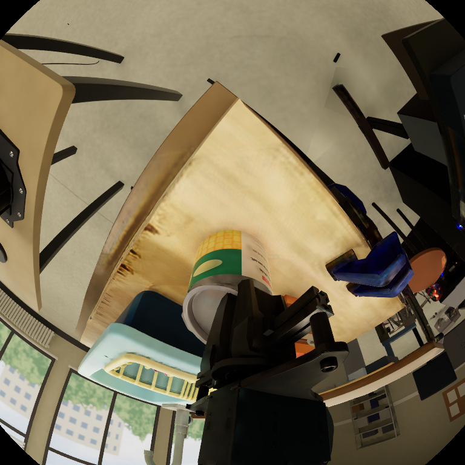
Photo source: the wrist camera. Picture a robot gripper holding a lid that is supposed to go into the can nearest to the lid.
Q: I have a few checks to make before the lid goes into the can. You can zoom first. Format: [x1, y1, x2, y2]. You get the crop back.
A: [140, 230, 290, 380]
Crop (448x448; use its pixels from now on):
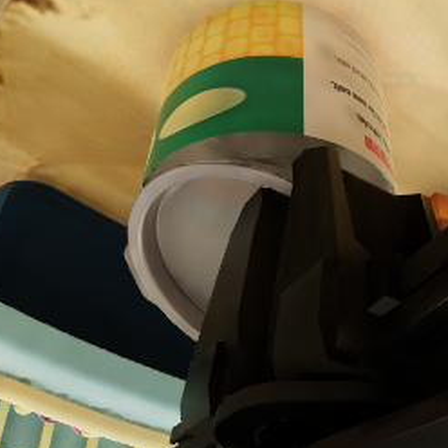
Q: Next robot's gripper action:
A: Swing the lid's back end 19° right and 15° away from the camera, pivoting on its leading end. Then guide it straight in.
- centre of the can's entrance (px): [268, 215]
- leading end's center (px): [265, 260]
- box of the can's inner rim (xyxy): [145, 129, 392, 278]
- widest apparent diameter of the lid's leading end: 239 px
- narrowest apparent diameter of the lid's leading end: 162 px
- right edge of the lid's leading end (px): [382, 289]
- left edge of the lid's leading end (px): [158, 228]
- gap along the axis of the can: 12.9 mm
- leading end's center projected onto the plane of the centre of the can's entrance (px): [266, 218]
